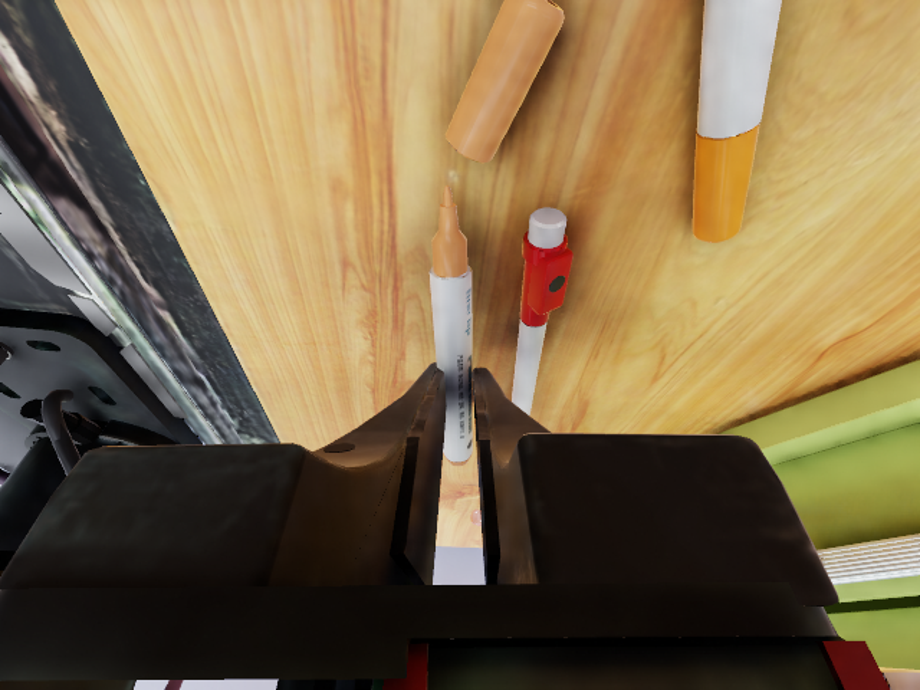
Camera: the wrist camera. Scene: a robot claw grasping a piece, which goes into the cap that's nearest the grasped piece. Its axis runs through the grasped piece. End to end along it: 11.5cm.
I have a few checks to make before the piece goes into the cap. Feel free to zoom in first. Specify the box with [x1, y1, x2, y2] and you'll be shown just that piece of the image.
[340, 100, 540, 300]
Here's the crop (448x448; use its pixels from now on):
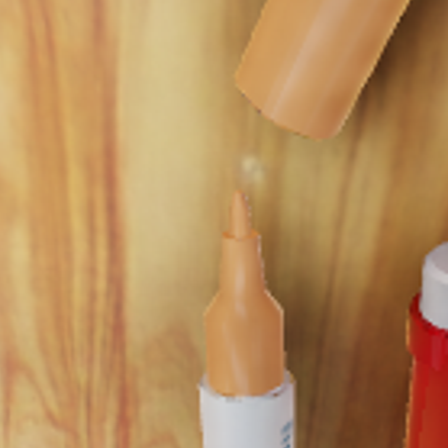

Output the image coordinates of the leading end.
(238, 190)

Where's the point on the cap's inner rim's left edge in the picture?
(242, 80)

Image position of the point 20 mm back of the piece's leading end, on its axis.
(245, 349)

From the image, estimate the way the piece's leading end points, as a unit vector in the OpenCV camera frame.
[-0.02, -0.79, -0.61]

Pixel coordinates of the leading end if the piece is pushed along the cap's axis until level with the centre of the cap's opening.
(279, 105)

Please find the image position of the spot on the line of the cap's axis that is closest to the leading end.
(245, 191)

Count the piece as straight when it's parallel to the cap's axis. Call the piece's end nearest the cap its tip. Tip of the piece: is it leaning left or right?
Left.

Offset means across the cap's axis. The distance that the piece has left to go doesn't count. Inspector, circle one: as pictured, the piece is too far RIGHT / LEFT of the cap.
Left

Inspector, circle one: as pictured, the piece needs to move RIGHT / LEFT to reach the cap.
Right

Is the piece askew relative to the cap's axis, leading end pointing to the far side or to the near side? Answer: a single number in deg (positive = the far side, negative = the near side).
8

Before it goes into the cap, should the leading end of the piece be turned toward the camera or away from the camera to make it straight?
toward

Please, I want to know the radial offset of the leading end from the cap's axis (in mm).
1.1
